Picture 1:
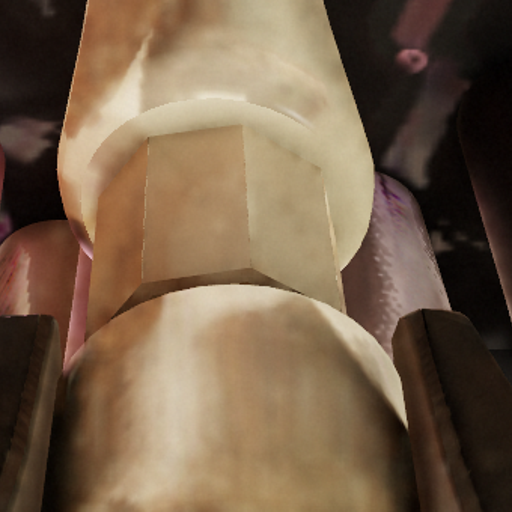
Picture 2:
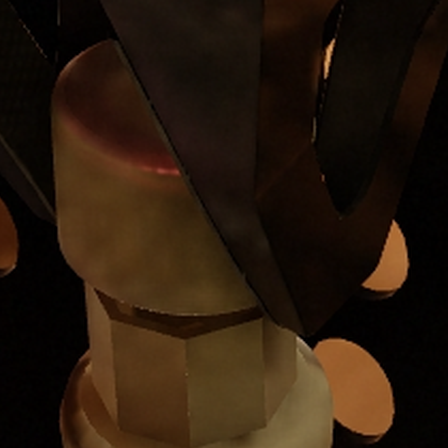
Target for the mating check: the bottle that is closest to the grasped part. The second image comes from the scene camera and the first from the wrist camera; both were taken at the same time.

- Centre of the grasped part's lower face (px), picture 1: x=227, y=413
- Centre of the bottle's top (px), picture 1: x=222, y=370
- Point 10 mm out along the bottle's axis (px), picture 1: x=225, y=490
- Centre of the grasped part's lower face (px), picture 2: x=189, y=243
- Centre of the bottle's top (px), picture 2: x=188, y=269
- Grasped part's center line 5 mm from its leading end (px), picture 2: x=188, y=206
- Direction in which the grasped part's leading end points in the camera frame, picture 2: [0.02, 0.78, 0.62]
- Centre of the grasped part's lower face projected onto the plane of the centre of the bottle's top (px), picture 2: x=190, y=270
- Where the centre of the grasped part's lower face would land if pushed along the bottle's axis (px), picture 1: x=225, y=371

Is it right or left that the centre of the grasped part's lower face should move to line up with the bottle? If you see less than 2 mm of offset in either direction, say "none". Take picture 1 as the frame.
none

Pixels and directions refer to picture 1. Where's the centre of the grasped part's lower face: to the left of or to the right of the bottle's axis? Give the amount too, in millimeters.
0.3 mm right

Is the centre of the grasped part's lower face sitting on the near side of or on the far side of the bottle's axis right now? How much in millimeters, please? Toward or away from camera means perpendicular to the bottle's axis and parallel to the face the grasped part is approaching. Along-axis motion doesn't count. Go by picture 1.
0.1 mm to the far side

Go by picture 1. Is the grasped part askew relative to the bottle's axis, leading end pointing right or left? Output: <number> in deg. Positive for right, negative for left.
0

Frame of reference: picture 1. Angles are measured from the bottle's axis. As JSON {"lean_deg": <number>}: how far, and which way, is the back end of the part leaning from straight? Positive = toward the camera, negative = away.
{"lean_deg": 4}

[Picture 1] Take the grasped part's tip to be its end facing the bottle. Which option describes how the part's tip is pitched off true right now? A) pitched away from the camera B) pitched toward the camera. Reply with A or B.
A
